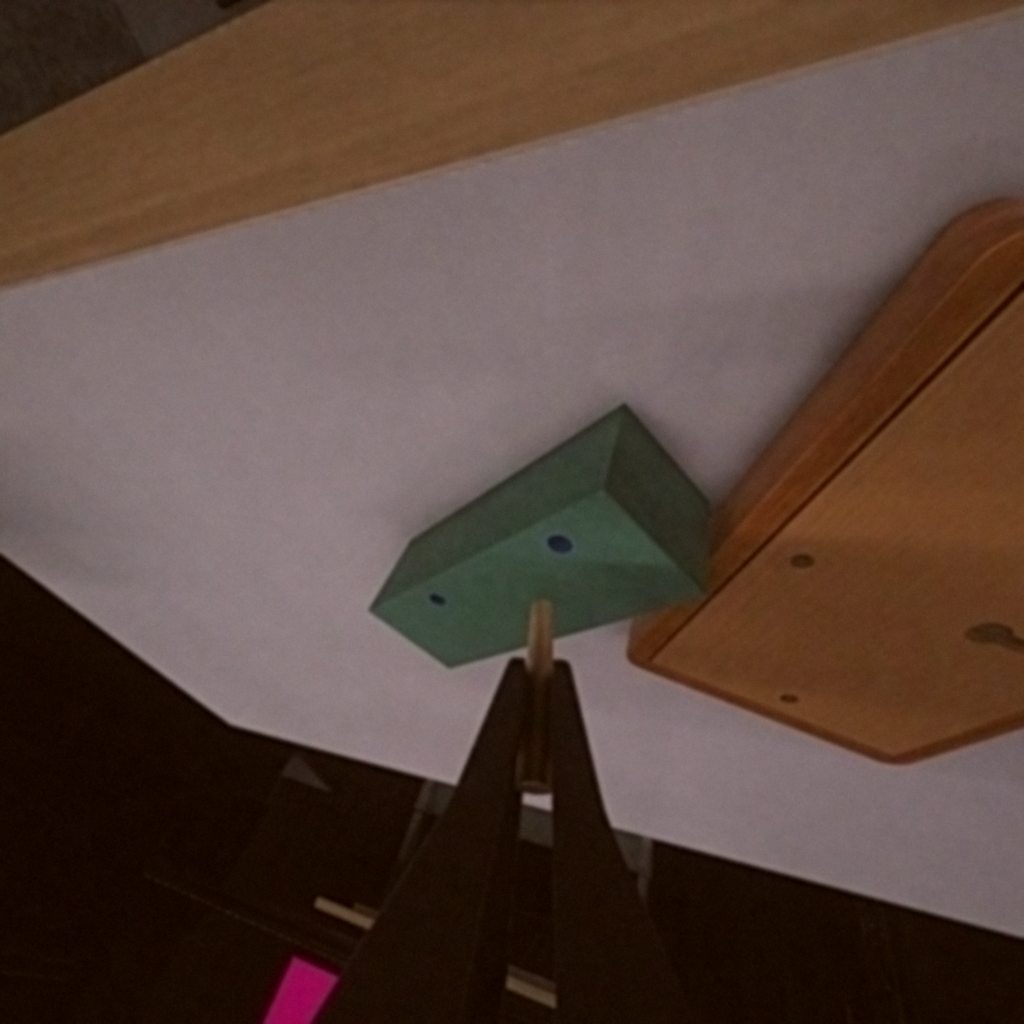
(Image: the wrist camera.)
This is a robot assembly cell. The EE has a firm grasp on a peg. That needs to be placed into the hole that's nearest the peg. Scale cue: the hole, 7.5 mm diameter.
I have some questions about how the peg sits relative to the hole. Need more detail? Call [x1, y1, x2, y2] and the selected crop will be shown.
[420, 480, 660, 720]
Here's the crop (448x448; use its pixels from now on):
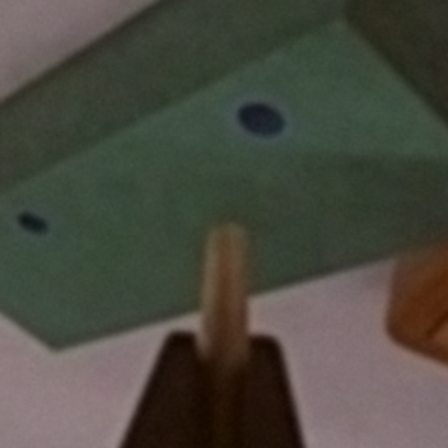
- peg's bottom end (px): (228, 234)
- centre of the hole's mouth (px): (261, 120)
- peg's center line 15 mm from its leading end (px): (224, 340)
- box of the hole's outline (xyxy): [236, 102, 285, 137]
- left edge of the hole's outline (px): (236, 112)
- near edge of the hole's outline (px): (265, 103)
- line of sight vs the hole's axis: 49°
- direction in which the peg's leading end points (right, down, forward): [0.08, -0.71, 0.70]
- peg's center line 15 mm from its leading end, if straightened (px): (197, 334)
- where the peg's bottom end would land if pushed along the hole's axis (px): (262, 121)
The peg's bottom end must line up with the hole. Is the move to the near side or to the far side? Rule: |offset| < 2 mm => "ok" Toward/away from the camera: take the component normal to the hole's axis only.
ok
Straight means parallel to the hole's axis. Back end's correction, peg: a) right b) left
b
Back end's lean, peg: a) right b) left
a
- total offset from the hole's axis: 0.3 mm
